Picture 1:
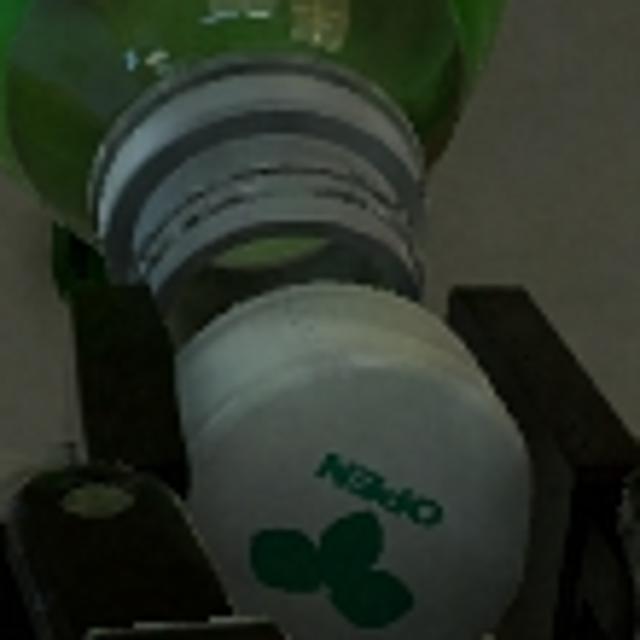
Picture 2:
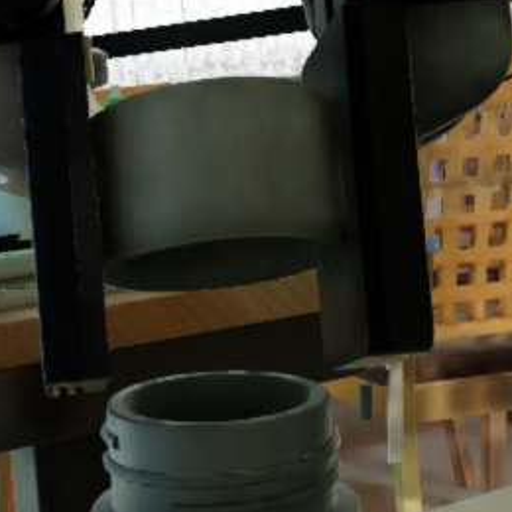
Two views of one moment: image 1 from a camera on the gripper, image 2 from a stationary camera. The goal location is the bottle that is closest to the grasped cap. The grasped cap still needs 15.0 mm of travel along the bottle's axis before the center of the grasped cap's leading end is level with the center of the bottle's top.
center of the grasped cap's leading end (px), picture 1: (316, 449)
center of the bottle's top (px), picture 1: (284, 331)
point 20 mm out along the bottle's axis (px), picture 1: (311, 494)
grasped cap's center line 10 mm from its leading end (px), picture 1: (337, 499)
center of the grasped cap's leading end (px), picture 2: (217, 266)
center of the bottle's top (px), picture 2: (216, 396)
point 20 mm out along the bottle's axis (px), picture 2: (206, 223)
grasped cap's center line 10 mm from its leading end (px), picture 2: (208, 181)
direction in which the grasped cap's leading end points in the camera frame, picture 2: [0.07, 0.99, -0.16]
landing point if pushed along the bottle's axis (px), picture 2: (224, 395)
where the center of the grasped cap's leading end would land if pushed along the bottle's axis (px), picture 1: (295, 329)
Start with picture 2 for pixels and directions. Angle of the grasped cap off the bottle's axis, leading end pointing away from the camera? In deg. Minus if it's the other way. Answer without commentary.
-21
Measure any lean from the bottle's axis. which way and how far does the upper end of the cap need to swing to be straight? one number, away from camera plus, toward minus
-21°
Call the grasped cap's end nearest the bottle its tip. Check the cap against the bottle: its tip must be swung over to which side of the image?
Left
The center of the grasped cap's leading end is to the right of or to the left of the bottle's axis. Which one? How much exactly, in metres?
right, 0.0009 m
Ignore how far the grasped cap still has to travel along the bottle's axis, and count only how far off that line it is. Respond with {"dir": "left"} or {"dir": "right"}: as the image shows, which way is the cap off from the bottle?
{"dir": "right"}
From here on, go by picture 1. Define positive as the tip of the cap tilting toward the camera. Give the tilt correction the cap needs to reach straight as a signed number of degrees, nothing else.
20
